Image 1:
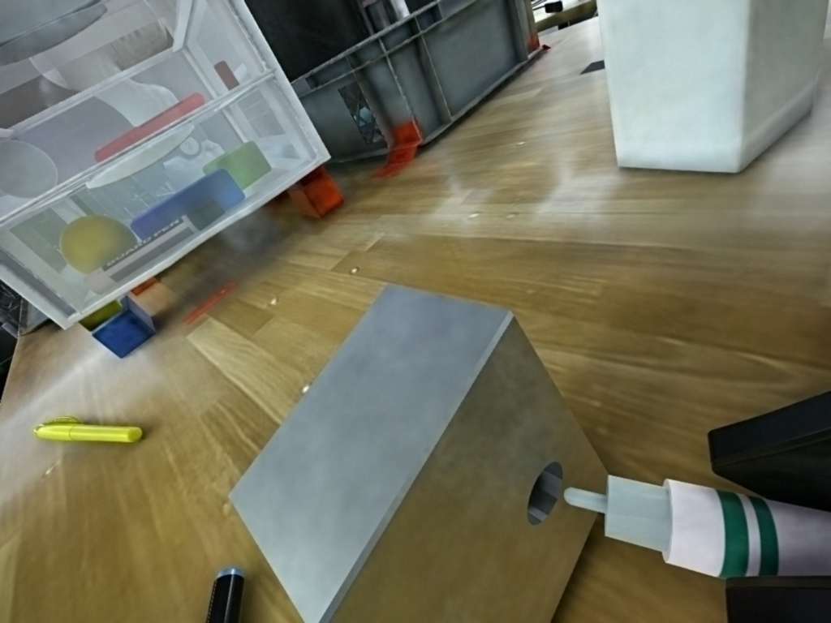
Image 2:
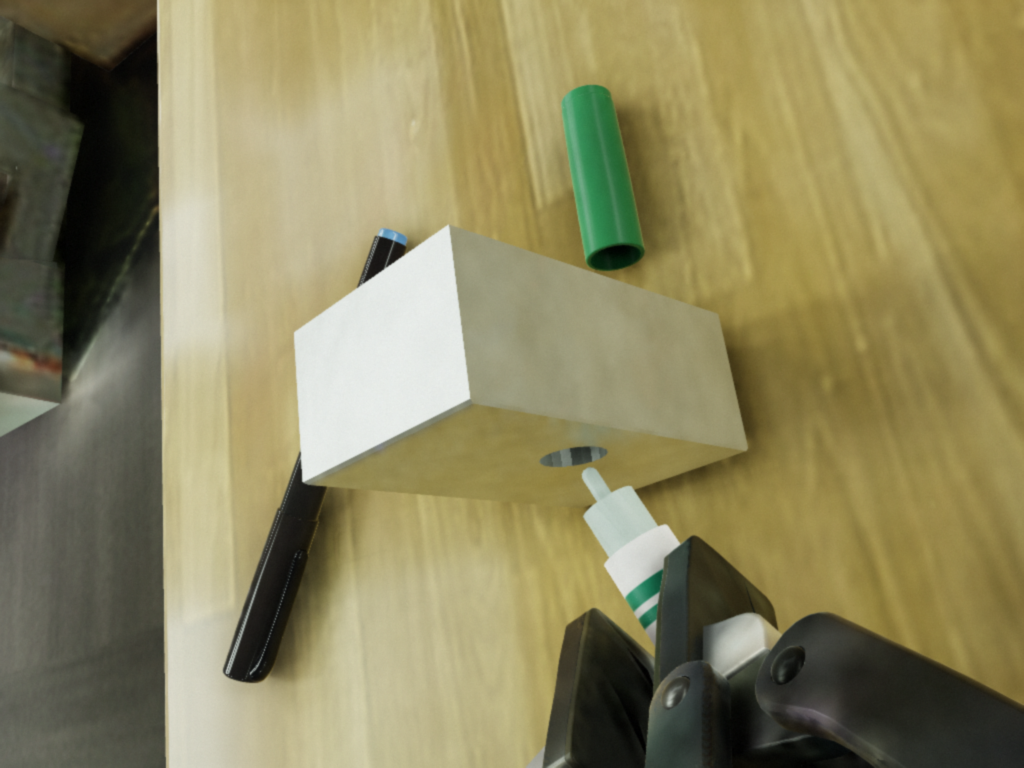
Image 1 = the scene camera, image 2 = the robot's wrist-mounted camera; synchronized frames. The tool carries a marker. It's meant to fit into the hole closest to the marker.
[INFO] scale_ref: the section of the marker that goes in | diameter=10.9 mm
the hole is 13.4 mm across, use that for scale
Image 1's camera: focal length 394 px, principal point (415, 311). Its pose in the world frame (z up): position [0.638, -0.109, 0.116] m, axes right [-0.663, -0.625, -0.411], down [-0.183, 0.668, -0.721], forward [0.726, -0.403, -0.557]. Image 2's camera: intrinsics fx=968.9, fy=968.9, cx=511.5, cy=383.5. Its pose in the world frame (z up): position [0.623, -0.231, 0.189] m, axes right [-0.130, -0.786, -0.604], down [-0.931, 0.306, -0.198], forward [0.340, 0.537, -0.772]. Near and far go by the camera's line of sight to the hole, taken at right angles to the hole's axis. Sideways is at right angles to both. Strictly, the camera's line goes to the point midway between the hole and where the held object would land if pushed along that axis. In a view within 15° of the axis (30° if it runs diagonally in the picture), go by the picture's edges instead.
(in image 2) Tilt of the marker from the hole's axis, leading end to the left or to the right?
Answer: Left
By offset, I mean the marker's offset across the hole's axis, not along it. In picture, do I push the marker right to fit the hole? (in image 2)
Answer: No
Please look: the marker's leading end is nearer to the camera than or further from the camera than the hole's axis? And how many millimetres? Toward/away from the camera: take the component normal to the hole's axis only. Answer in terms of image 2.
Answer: Nearer, 0.4 mm
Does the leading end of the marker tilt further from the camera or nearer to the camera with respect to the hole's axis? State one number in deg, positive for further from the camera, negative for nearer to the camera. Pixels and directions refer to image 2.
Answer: 2
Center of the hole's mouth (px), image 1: (545, 493)
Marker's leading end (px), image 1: (563, 494)
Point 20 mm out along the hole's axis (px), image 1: (652, 554)
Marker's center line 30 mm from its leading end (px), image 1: (749, 539)
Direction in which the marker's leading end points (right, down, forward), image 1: [-0.90, -0.07, 0.42]
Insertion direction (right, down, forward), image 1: [-0.66, -0.18, 0.73]
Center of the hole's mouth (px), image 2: (573, 457)
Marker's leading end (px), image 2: (585, 468)
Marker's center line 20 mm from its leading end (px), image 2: (642, 555)
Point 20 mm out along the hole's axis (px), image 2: (589, 558)
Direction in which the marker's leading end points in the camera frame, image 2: [-0.50, -0.78, 0.36]
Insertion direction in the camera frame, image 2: [-0.13, -0.93, 0.34]
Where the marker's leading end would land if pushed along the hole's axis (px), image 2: (583, 454)
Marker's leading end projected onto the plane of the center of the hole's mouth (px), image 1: (551, 487)
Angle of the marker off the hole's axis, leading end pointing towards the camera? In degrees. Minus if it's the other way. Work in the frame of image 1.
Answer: 17
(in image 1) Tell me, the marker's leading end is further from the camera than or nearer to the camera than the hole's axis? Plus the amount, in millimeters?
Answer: Further, 1.2 mm
